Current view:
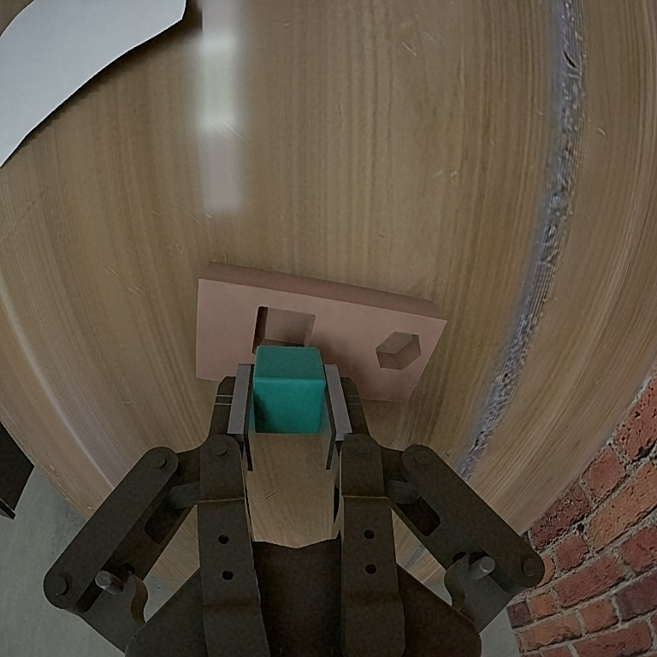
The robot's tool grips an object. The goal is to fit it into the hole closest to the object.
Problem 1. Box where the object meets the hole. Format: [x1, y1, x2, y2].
[220, 270, 380, 430]
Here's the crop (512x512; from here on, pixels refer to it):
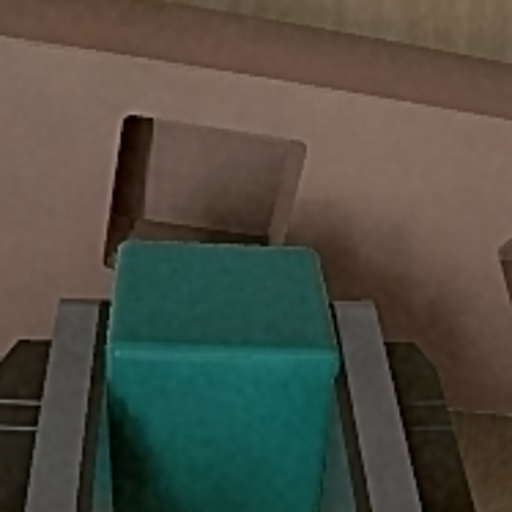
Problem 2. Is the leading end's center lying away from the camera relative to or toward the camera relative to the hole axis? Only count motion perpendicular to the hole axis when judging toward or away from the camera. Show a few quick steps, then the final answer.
Leading end at [213, 326], hole at [201, 207]
Gap along the axis ≈ 22.7 mm
Pushed straight in, it lands at [213, 232]
Its miss has a component of 24.5 px away from the camera
Scale that way ≈ 5.42 px/mm
Offset = 24.5 / 5.42 = 4.5 mm
Answer: away
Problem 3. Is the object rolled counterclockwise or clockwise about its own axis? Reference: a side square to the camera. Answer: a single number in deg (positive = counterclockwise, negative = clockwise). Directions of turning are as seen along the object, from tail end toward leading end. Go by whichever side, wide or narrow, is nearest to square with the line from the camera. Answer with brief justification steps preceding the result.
Across its leading end, its midline runs from [117, 322] to [308, 329]
Square to the camera, that would run from [117, 329] to [309, 323]
So it's rolled about 5° clockwise
Answer: -5
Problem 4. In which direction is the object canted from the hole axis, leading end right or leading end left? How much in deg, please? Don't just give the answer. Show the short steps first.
Leading end at [213, 326]
20 mm back along its center line: [217, 416]
If it were straight, that would be at [214, 430]
The difference has a component of 2.8 px right
At about 8.22 px/mm, that's 2.8 / 8.22 = 0.3 mm
Its tail end leans asin(0.3 / 20) = 1° that way, so its leading end points left
Answer: left, 1 degree
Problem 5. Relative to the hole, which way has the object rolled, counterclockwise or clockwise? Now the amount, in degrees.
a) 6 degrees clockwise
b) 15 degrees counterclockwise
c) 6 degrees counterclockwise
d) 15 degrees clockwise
c
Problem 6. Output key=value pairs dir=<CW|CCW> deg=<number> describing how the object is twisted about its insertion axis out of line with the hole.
dir=CCW deg=6
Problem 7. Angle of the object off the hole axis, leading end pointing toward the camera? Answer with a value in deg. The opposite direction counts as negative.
-7
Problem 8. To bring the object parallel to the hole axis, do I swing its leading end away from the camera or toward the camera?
toward
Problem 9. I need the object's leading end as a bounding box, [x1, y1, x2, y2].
[117, 235, 318, 406]
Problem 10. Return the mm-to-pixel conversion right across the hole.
6.6
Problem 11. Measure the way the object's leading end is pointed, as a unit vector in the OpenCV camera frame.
[-0.13, -0.43, 0.89]
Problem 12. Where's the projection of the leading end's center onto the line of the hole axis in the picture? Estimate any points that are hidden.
[199, 300]
